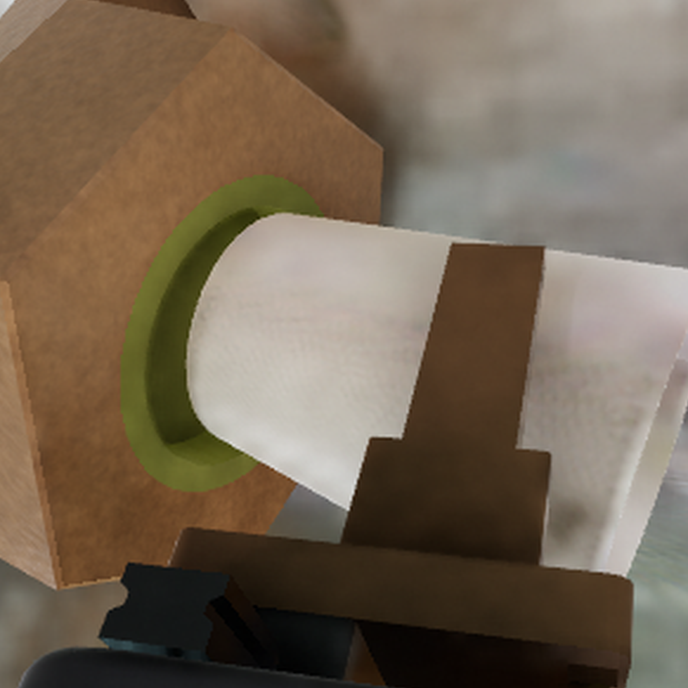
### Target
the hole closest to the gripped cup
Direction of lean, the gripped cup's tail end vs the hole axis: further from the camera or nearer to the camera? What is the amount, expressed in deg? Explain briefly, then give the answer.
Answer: If it were straight, the gripped cup would be seen about 55° from end-on
It's seen about 58° from end-on
Its tail end leans 58 - 55 = 3° further from the camera, so its leading end points nearer to the camera
Answer: 3° further

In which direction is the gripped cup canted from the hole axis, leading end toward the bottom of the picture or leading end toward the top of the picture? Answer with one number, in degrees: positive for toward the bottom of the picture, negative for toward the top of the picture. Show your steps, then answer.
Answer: Leading end at [262, 328]
50 mm back along its center line: [506, 410]
If it were straight, that would be at [500, 413]
The difference has a component of 4.5 px toward the top of the picture
At about 5.96 px/mm, that's 4.5 / 5.96 = 0.8 mm
Its tail end leans asin(0.8 / 50) = 1° that way, so its leading end points toward the bottom of the picture
Answer: 1

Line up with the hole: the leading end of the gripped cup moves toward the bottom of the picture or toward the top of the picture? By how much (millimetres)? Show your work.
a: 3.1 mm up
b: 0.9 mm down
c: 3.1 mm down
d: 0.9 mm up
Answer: Leading end at [262, 328], hole at [244, 339]
Gap along the axis ≈ 2.9 mm
Pushed straight in, it lands at [249, 323]
Its miss has a component of 16.4 px toward the top of the picture
Scale that way ≈ 5.27 px/mm
Offset = 16.4 / 5.27 = 3.1 mm
Answer: c

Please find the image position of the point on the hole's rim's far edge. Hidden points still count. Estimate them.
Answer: [310, 362]

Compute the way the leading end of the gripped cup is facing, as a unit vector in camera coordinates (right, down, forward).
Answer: [-0.89, -0.31, 0.33]

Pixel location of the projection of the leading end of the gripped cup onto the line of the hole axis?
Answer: [257, 344]
